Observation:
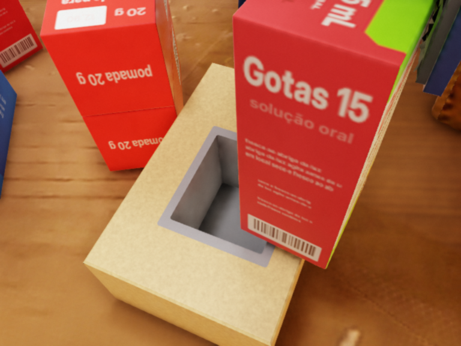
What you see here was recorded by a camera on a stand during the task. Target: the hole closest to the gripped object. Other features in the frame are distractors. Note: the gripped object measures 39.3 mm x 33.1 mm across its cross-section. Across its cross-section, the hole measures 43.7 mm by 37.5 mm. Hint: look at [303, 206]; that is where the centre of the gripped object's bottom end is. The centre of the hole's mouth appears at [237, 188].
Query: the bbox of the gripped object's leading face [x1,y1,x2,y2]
[239, 154, 364, 270]

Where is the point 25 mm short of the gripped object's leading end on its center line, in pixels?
[311, 167]

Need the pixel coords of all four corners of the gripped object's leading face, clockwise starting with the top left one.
[285, 154], [364, 185], [325, 270], [239, 229]

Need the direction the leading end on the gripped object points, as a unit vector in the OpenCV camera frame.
[0.04, 0.58, 0.81]

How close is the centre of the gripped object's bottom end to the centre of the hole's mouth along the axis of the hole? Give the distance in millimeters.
2 mm

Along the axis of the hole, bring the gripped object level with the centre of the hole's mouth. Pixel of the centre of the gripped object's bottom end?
[303, 209]

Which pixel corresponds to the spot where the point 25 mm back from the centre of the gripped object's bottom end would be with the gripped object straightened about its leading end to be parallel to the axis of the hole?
[311, 170]

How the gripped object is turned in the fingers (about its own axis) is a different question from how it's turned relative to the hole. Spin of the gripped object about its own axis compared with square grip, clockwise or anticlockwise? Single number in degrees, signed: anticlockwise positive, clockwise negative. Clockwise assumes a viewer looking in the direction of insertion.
-6

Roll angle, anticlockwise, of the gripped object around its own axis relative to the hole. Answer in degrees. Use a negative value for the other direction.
-6

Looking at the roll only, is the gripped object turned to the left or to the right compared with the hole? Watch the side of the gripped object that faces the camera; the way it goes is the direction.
left

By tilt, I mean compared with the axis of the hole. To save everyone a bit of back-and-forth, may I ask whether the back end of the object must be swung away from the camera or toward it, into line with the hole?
Toward

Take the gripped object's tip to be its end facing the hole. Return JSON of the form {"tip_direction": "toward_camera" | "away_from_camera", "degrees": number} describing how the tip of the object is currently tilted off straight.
{"tip_direction": "toward_camera", "degrees": 3}

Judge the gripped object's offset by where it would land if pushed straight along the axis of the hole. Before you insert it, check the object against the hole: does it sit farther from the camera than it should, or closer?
Closer

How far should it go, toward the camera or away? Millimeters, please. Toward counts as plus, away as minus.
-7 mm

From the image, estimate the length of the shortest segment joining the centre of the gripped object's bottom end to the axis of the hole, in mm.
27
